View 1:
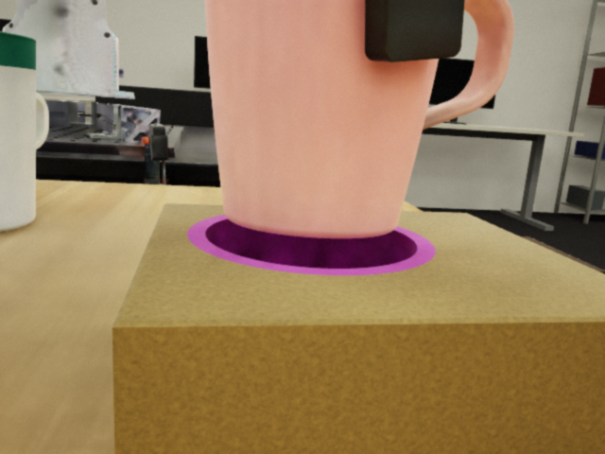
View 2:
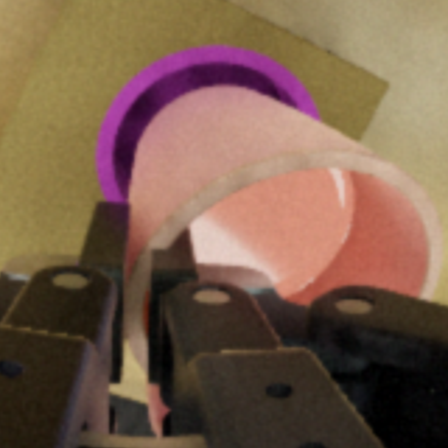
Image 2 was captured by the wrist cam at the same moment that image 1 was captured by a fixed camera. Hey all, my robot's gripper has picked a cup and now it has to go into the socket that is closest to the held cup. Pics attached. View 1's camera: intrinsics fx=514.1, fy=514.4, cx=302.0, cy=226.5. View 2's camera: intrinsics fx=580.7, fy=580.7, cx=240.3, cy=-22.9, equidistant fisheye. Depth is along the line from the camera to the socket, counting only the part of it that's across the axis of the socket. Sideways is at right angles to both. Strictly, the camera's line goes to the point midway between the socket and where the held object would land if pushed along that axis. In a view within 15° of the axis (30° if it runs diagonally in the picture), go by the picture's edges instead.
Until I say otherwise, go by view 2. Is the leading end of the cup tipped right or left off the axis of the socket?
left
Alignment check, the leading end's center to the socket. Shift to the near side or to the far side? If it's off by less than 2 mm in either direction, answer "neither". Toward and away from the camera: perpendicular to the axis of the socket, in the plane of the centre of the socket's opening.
neither
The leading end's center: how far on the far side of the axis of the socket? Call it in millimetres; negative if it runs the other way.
0
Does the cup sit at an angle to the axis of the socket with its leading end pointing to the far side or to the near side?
near side
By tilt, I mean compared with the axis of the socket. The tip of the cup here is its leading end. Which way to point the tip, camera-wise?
Away from the camera.
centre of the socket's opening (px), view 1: (311, 235)
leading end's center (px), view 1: (310, 222)
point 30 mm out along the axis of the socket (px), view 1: (319, 126)
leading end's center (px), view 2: (217, 162)
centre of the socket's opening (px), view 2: (213, 159)
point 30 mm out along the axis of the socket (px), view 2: (234, 204)
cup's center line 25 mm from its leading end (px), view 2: (239, 203)
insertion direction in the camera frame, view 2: [-0.22, -0.08, 0.97]
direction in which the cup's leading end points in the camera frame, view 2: [-0.26, -0.11, 0.96]
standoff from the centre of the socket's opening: 4 mm
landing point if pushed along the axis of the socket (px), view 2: (214, 157)
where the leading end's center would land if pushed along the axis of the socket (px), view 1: (309, 235)
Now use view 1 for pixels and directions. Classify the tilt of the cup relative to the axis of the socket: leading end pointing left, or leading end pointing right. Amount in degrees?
0°
